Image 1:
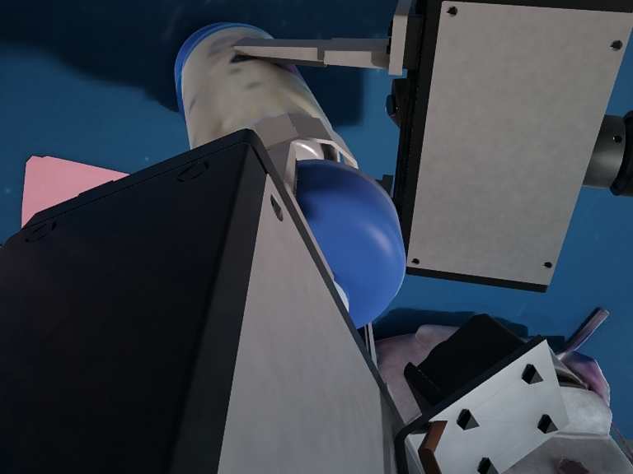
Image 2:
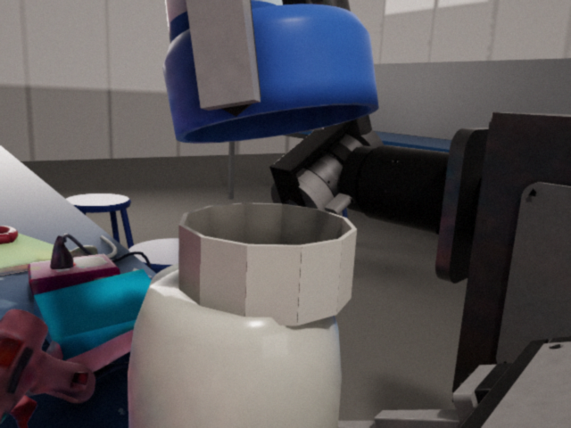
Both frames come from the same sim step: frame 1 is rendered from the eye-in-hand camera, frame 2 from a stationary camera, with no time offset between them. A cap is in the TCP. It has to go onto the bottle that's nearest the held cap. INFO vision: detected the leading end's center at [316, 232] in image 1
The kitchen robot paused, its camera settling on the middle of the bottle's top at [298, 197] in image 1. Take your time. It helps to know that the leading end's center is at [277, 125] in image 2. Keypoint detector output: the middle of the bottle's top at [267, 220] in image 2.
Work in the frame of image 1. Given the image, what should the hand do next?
Tilt the cap's rear end 14.3° right and 5.5° farther from the camera, pivoting on its leading end. Move the cap 1.0 mm left and 2.1 mm farther from the camera. Then push it straight on.
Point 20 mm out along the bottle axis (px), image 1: [309, 224]
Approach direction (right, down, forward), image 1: [-0.23, -0.57, 0.79]
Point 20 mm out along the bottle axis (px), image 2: [270, 156]
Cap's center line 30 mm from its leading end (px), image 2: [261, 24]
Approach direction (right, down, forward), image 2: [-0.05, 0.97, 0.23]
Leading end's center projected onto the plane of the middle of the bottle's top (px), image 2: [273, 219]
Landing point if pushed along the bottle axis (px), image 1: [299, 192]
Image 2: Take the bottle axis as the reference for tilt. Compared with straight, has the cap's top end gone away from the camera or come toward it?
Away
